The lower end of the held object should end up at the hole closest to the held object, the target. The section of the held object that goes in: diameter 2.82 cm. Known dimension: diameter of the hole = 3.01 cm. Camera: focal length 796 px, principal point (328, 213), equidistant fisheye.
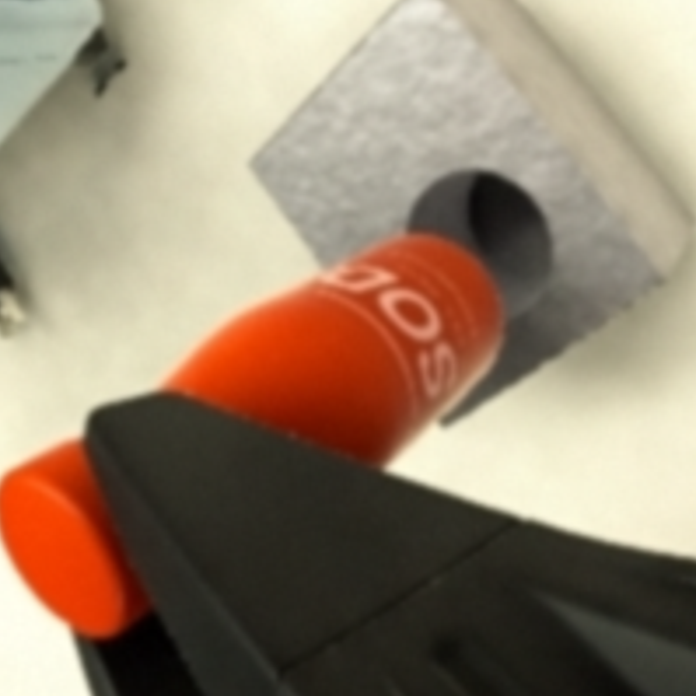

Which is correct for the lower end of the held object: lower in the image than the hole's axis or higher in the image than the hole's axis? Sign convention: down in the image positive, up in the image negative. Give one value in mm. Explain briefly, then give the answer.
Leading end at (430, 312), hole at (476, 248)
Gap along the axis ≈ 20.3 mm
Pushed straight in, it lands at (474, 280)
Its miss has a component of 32.3 px down in the image
Scale that way ≈ 5.04 px/mm
Offset = 32.3 / 5.04 = 6.4 mm
Final answer: 6.4
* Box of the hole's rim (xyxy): [405, 169, 552, 323]
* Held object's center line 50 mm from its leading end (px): (250, 440)
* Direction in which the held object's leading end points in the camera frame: [0.53, -0.20, 0.82]
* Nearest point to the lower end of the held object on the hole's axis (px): (432, 276)
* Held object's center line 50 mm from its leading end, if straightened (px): (251, 437)
